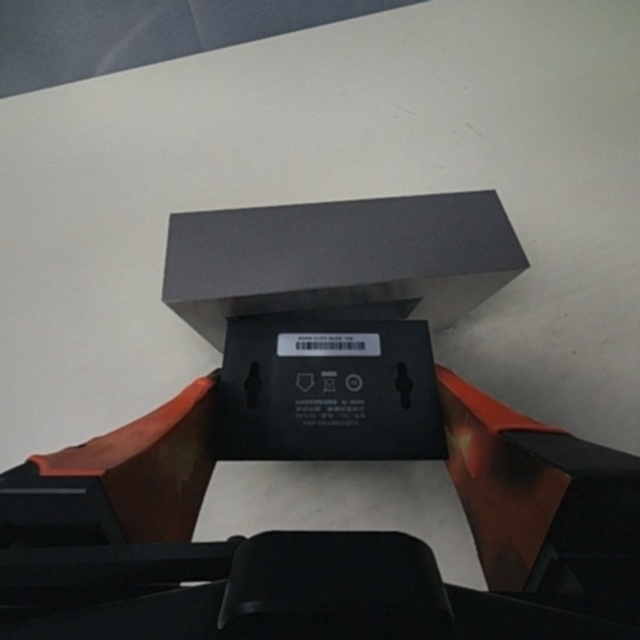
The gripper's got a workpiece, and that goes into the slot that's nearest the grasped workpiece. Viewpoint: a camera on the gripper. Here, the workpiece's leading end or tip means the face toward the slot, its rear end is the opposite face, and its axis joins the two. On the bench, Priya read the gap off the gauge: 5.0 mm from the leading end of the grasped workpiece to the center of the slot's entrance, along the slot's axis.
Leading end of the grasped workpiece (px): (327,329)
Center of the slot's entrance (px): (325,317)
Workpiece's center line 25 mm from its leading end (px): (327,386)
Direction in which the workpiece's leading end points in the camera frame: [0.00, -0.93, 0.38]
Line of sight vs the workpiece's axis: 70°
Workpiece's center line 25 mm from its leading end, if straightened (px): (334,385)
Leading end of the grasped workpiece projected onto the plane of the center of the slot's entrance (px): (325,319)
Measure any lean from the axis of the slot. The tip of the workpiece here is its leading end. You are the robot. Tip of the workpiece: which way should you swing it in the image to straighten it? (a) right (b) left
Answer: b
